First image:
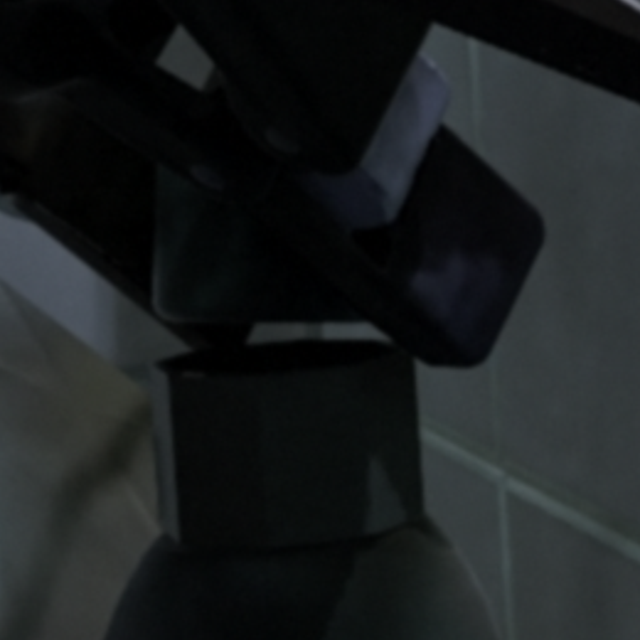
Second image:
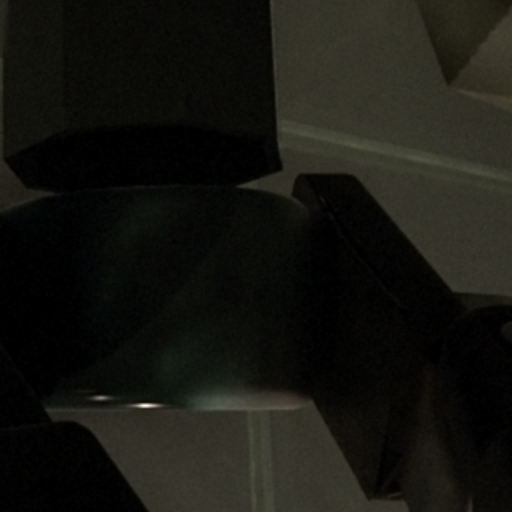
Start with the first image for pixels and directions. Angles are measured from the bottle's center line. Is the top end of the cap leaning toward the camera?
No

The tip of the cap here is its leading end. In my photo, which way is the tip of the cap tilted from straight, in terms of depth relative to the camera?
Toward the camera

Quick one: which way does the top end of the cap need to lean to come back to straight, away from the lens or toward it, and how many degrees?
Toward the lens, 6°

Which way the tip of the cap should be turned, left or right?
It should be turned to the right.

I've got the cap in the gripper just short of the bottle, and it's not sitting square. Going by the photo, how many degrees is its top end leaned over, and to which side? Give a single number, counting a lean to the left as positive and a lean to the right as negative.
-5°

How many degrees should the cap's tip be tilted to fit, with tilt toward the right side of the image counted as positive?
5°

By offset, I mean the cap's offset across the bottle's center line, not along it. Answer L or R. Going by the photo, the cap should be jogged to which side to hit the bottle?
L

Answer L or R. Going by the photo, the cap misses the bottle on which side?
R

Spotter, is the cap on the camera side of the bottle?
No

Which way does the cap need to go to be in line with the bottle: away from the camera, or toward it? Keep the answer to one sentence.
It needs to go toward the camera.

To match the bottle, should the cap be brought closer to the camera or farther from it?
Closer
